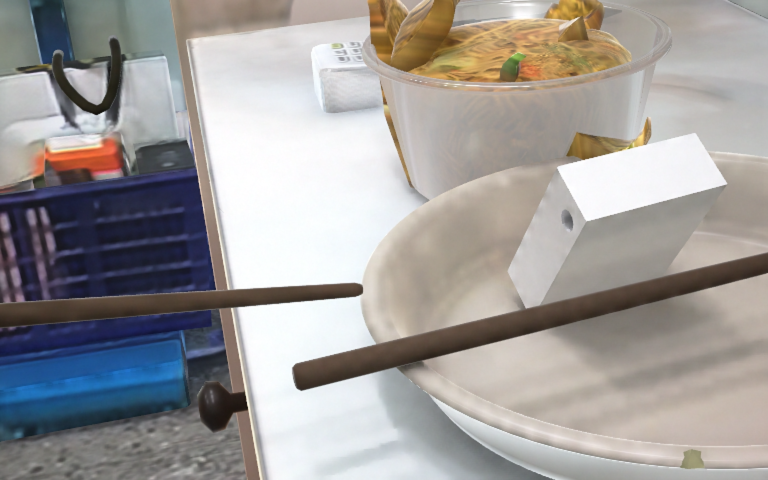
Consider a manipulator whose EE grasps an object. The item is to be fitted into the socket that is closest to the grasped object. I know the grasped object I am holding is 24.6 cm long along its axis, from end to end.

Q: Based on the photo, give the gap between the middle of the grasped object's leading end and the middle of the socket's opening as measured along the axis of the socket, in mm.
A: 67.1 mm
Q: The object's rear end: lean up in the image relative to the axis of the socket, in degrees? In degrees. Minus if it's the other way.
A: +10
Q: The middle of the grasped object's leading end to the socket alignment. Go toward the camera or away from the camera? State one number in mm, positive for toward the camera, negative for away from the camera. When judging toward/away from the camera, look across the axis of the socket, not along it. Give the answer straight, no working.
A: +2.7
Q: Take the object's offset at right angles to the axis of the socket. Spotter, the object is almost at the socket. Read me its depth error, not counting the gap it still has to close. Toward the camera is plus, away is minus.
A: -2.7 mm
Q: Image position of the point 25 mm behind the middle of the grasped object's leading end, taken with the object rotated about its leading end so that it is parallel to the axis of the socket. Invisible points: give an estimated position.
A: [277, 311]
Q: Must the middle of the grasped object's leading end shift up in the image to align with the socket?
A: Yes
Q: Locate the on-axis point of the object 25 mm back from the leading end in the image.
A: [277, 295]
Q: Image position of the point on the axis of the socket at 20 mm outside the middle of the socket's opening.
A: [508, 236]
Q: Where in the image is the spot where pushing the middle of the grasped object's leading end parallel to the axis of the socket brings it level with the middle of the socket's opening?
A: [566, 234]
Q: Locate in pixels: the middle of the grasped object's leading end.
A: [361, 289]
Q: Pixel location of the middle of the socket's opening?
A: [567, 220]
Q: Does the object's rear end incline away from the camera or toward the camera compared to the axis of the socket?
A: Toward
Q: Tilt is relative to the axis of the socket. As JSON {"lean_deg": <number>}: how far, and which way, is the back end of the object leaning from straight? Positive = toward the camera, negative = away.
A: {"lean_deg": 6}
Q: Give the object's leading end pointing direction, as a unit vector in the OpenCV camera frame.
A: [0.91, -0.05, 0.41]
